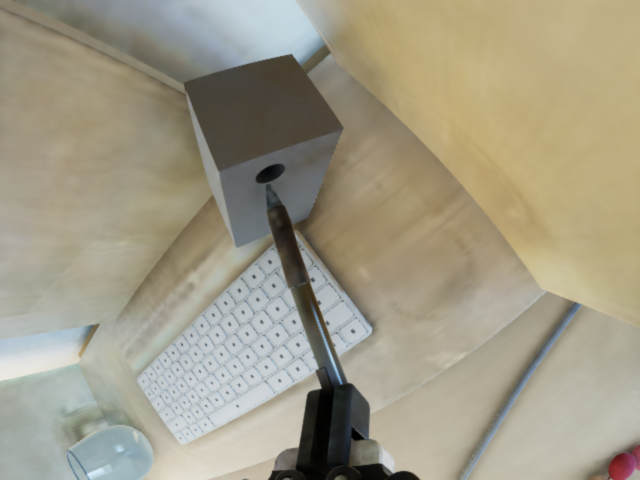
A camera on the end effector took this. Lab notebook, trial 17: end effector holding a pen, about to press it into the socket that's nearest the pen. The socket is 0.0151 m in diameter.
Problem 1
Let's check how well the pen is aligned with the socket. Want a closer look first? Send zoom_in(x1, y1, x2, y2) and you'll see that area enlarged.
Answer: zoom_in(190, 120, 330, 260)
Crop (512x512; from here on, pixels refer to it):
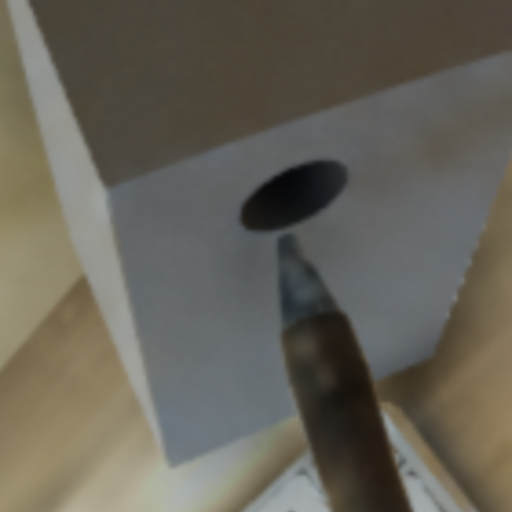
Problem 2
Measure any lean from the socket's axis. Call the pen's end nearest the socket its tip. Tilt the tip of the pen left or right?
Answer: Left
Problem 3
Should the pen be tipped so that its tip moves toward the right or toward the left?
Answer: Its tip should move toward the left.
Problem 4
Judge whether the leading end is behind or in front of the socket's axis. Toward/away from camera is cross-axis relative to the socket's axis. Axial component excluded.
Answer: Behind
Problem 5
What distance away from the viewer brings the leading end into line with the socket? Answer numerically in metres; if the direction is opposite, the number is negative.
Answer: -0.0050
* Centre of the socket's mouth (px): (294, 197)
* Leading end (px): (285, 237)
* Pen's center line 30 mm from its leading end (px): (354, 451)
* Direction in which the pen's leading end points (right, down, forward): [-0.33, -0.93, 0.19]
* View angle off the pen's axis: 66 deg
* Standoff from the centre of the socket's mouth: 0.0021 m
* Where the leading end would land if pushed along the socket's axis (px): (279, 223)
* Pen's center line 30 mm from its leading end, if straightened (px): (386, 436)
